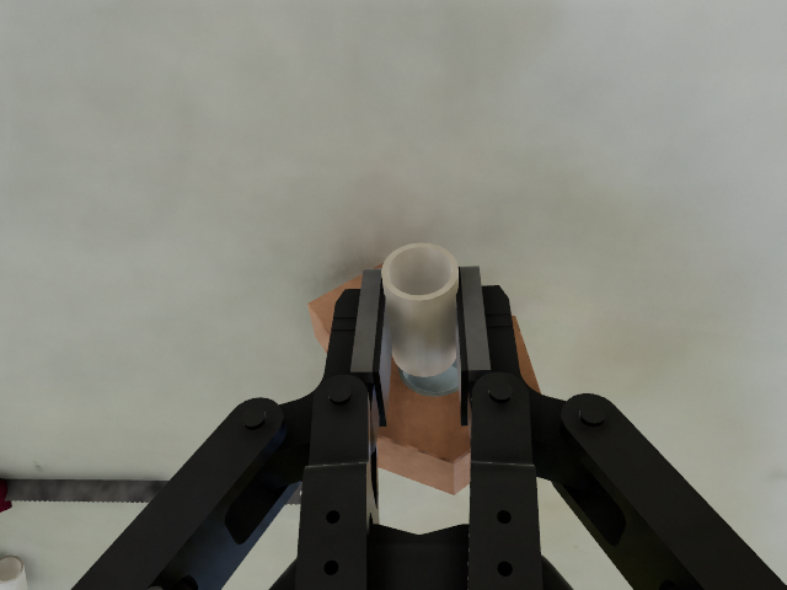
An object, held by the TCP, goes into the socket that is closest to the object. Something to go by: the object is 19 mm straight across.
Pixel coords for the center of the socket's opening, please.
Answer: (435, 366)

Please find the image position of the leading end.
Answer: (424, 348)

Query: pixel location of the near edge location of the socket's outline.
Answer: (436, 393)

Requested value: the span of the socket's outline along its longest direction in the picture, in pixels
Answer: 66 px

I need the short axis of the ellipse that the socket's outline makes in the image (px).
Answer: 52 px

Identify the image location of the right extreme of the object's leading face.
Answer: (458, 347)

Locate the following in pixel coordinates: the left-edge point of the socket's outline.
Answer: (402, 367)

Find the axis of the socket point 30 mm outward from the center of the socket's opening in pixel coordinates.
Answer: (432, 298)

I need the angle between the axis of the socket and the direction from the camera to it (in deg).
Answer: 38°

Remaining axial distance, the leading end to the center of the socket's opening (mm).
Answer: 14.9 mm

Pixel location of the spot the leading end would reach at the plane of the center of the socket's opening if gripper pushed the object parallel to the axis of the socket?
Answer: (426, 380)

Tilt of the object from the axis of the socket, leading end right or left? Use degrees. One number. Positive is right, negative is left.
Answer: 0

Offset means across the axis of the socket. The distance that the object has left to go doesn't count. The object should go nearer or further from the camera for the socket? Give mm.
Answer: Further, 5.3 mm.

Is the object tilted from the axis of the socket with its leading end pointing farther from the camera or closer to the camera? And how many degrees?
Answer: Farther, 5°
